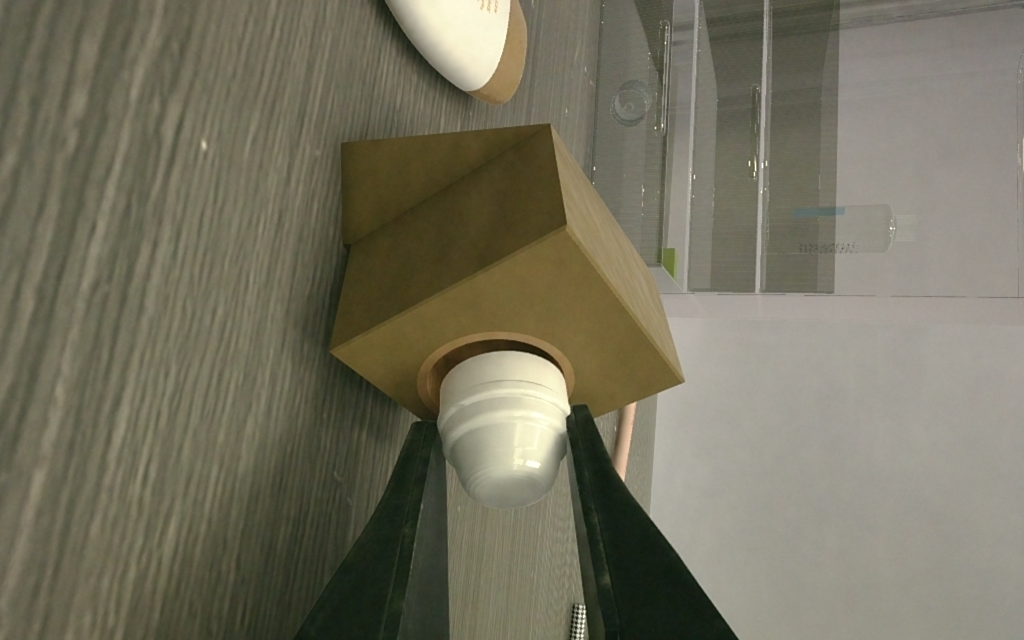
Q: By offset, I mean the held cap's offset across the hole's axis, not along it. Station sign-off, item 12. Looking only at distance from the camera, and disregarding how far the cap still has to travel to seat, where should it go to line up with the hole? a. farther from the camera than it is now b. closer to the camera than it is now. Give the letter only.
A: b

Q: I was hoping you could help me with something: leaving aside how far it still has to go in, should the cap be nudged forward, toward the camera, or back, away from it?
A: forward

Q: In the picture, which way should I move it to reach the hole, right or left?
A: left
